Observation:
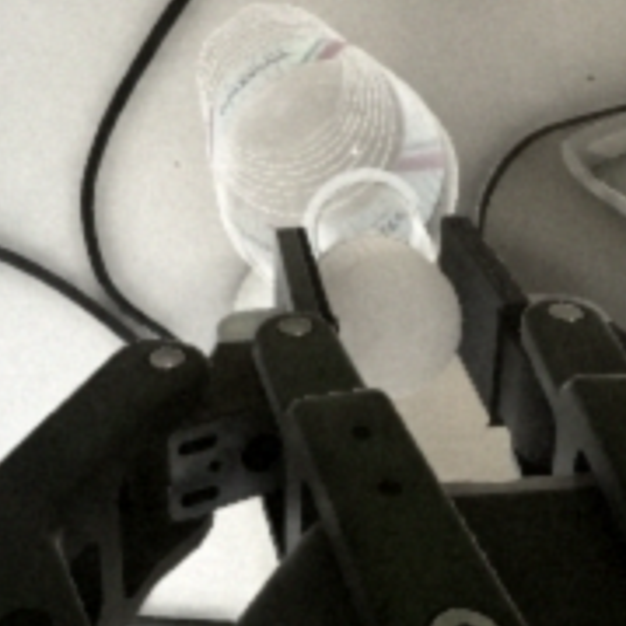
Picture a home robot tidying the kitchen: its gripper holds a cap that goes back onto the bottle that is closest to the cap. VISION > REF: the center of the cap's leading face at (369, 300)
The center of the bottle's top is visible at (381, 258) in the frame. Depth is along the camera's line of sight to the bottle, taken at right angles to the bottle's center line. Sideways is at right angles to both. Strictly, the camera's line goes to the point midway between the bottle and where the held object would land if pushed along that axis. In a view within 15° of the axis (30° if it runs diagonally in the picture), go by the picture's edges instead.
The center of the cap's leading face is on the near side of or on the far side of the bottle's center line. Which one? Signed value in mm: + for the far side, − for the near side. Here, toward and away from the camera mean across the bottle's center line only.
0.5
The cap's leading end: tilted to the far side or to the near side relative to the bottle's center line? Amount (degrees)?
11° to the far side
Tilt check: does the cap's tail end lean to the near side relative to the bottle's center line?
Yes
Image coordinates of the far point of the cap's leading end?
(403, 358)
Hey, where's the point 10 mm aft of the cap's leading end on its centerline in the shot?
(380, 314)
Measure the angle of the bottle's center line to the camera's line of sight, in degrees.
28
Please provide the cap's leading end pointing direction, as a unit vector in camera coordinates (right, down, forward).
[-0.10, -0.07, 0.99]
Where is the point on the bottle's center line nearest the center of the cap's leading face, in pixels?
(396, 283)
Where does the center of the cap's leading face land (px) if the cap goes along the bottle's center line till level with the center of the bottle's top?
(356, 275)
